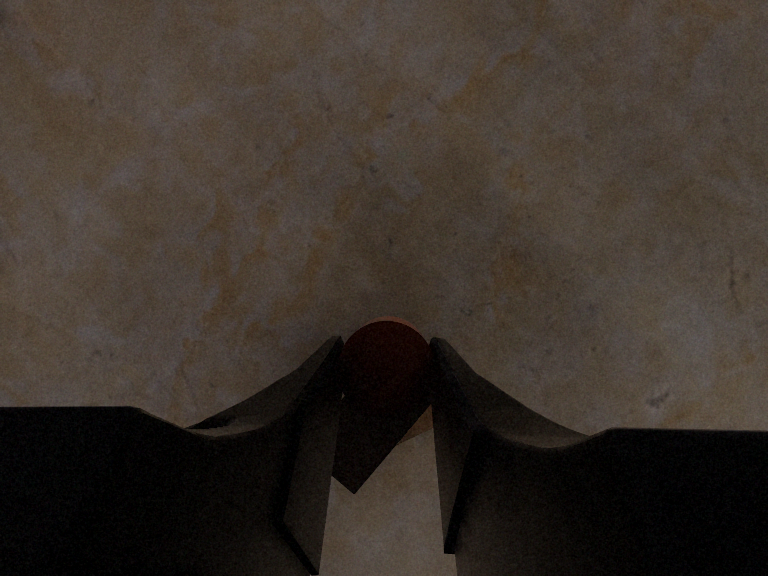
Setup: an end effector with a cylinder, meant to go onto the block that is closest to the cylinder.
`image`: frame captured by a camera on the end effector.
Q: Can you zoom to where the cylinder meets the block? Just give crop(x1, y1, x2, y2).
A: crop(140, 90, 610, 560)
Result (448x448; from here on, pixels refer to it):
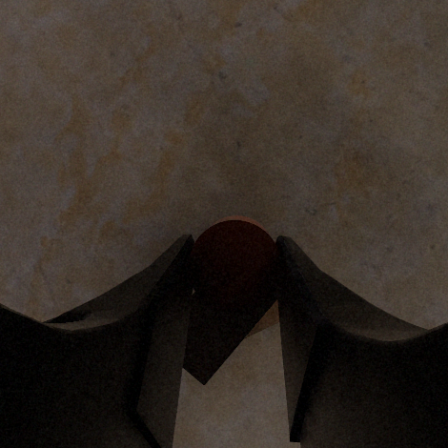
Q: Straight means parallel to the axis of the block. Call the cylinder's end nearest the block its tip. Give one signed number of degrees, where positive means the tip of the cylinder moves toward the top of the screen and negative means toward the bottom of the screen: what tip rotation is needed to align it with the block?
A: 2.3
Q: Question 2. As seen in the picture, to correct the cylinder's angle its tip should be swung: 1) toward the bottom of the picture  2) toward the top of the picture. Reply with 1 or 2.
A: 2
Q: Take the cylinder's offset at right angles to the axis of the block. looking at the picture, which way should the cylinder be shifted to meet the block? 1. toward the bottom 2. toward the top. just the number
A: 1
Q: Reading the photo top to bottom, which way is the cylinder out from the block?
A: Toward the top
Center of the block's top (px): (221, 313)
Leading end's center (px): (236, 253)
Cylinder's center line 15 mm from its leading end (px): (235, 259)
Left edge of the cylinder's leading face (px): (198, 253)
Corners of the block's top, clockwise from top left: (238, 239), (291, 283), (204, 386), (152, 342)
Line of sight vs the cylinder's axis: 8.5°
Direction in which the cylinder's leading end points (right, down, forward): [0.03, 0.01, 1.00]
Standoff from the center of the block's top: 19.4 mm
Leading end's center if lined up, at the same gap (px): (216, 330)
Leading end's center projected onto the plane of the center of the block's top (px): (238, 245)
